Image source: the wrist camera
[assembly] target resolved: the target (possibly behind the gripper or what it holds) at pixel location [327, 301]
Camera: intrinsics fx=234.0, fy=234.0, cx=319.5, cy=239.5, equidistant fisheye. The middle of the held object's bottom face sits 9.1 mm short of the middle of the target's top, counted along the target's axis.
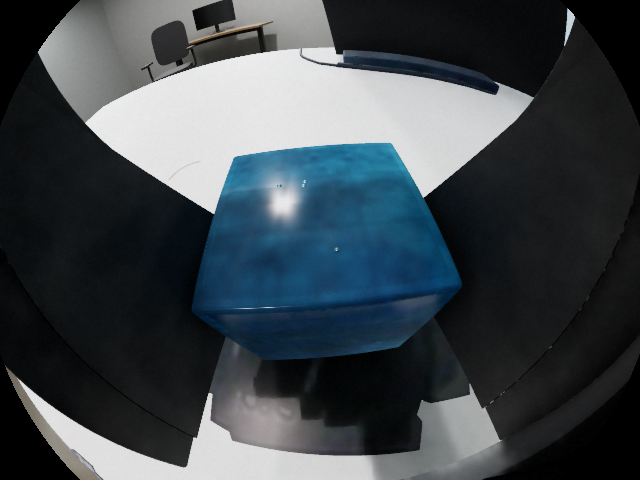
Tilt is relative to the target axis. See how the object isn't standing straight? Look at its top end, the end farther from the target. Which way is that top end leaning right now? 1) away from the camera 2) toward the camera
1

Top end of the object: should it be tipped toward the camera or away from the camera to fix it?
toward
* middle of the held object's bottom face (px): (325, 294)
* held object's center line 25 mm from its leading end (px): (323, 267)
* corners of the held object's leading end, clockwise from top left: (267, 249), (374, 239), (399, 347), (262, 360)
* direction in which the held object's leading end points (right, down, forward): [0.05, 0.61, 0.79]
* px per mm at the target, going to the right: 2.0
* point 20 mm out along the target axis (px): (326, 286)
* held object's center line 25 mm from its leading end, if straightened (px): (324, 272)
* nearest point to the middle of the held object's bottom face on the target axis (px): (326, 295)
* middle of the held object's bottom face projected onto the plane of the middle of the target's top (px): (326, 301)
